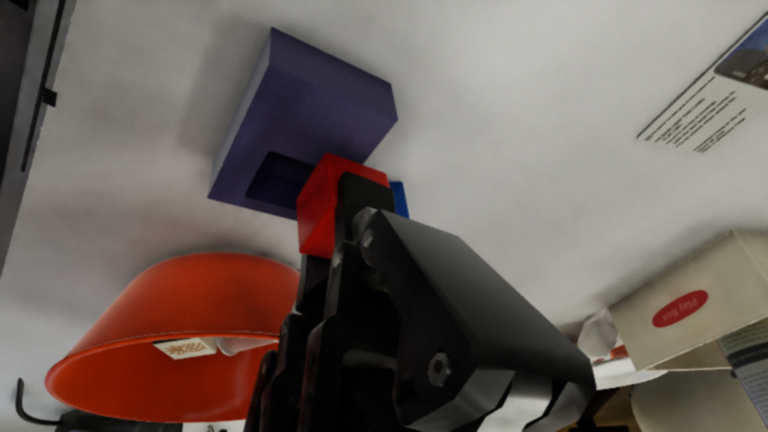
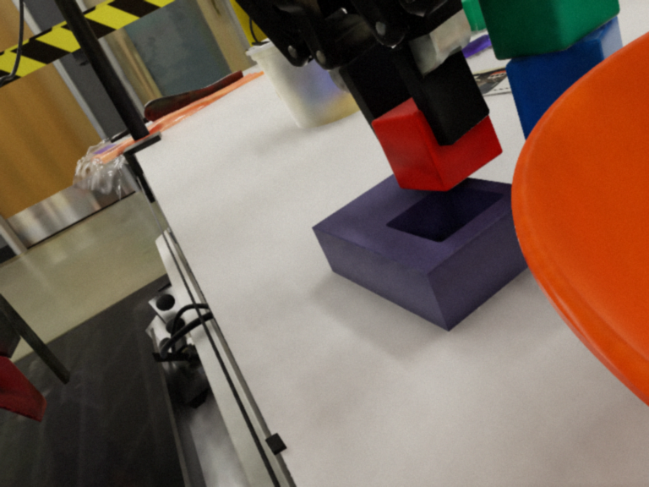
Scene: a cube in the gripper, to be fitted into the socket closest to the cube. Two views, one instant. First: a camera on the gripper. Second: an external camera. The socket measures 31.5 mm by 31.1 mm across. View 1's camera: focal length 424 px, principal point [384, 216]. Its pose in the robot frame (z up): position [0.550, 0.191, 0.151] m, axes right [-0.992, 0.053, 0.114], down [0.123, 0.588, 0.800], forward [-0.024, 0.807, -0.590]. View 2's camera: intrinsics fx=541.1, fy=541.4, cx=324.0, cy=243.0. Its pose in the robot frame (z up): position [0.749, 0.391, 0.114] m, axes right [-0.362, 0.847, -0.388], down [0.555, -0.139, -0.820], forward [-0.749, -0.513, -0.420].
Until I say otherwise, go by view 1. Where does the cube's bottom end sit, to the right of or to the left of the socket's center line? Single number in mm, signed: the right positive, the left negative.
+21
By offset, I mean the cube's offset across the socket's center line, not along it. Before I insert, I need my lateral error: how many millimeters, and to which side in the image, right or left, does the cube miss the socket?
21 mm, right
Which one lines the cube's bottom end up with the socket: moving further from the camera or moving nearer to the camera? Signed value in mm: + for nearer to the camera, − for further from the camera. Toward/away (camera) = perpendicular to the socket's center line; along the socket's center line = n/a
-4
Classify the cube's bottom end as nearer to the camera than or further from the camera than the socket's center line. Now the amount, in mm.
Nearer, 4 mm
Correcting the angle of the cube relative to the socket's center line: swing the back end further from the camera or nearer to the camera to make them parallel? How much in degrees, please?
Further, 6 deg
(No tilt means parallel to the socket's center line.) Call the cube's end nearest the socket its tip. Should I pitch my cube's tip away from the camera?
No.
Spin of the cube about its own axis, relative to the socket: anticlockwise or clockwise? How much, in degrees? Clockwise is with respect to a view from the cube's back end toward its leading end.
Clockwise, 1 deg
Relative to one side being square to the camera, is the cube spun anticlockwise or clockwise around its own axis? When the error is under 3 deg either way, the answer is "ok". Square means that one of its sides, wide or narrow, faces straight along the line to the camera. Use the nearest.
Clockwise
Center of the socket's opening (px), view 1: [290, 185]
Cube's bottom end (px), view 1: [340, 186]
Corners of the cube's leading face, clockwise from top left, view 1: [325, 150], [387, 172], [353, 216], [294, 199]
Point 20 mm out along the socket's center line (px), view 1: [289, 222]
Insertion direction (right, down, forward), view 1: [-0.11, -0.80, 0.59]
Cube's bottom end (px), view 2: [449, 172]
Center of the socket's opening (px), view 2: [442, 210]
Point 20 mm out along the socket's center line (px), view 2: [424, 160]
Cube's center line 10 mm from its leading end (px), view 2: [440, 148]
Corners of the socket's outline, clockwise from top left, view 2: [383, 225], [444, 183], [506, 194], [440, 243]
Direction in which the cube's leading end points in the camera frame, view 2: [0.44, 0.84, 0.33]
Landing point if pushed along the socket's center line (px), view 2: [453, 181]
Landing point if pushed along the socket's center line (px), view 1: [340, 178]
